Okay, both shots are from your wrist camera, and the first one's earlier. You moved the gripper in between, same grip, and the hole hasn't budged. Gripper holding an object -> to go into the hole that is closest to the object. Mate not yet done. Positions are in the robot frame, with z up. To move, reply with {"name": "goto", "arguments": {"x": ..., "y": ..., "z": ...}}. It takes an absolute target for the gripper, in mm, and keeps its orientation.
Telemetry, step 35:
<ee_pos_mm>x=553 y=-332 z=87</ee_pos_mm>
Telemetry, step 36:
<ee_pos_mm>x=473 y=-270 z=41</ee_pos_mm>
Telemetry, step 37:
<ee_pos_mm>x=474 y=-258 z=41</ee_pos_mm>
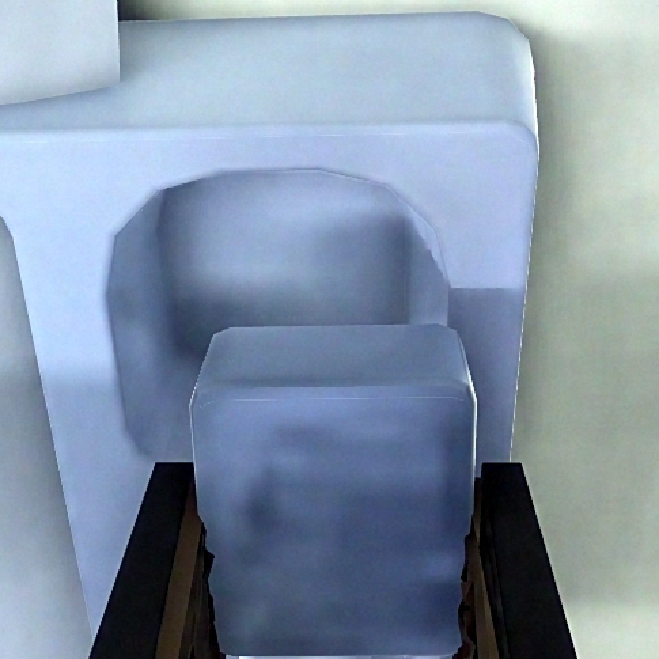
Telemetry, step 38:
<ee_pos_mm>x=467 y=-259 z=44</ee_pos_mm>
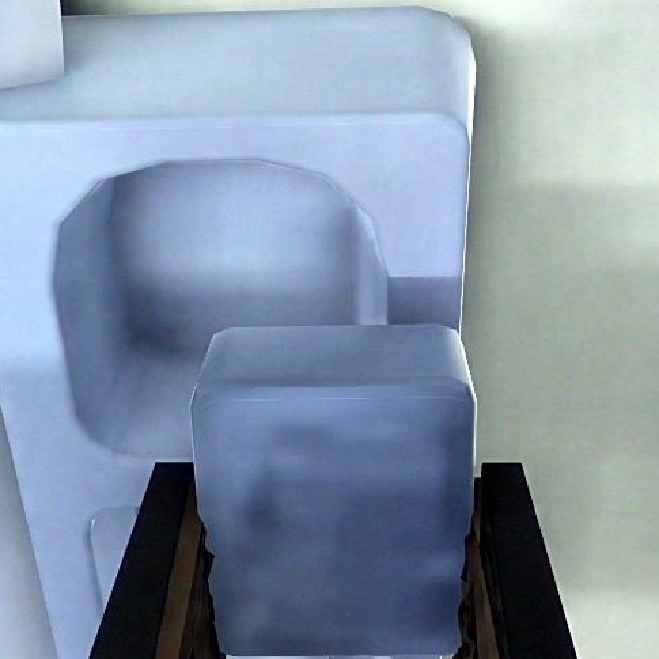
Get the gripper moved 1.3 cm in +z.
{"name": "goto", "arguments": {"x": 467, "y": -259, "z": 57}}
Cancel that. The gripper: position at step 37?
x=474 y=-258 z=41
